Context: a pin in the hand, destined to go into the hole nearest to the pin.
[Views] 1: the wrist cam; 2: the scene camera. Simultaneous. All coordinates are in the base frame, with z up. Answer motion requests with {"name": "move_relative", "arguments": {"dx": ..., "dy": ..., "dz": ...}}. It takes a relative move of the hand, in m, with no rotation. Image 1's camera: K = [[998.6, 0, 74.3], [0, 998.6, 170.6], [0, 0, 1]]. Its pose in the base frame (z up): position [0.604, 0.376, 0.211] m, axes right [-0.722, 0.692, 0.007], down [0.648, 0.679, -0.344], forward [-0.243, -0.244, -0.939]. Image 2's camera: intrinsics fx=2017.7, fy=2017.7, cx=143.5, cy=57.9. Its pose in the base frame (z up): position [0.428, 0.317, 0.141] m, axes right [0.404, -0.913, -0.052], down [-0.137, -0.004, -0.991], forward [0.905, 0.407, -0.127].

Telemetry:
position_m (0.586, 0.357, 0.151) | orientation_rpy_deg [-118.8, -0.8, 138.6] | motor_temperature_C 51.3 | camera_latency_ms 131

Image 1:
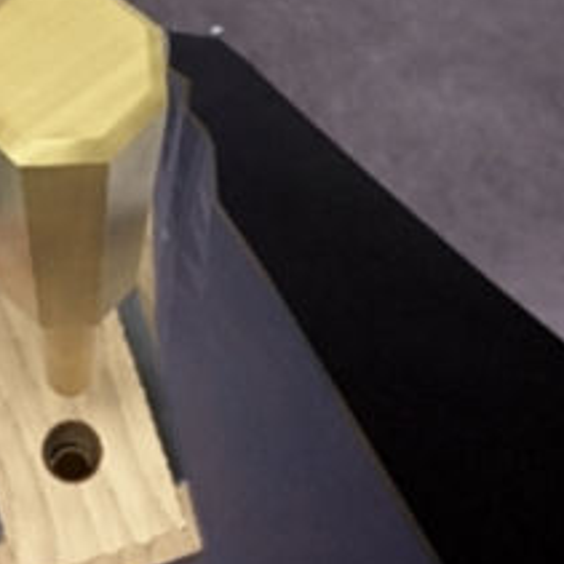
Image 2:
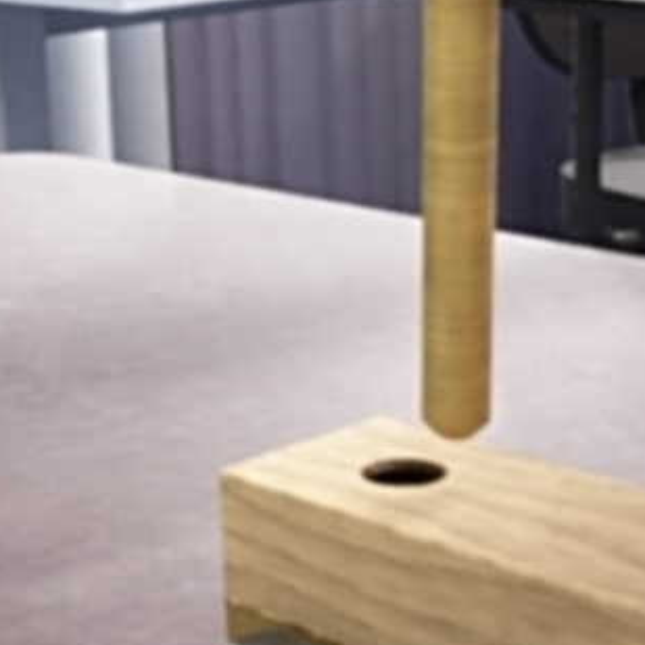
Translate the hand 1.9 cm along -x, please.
{"name": "move_relative", "arguments": {"dx": -0.019, "dy": 0.000, "dz": 0.000}}
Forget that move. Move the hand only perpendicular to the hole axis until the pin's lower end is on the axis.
{"name": "move_relative", "arguments": {"dx": 0.006, "dy": 0.006, "dz": 0.000}}
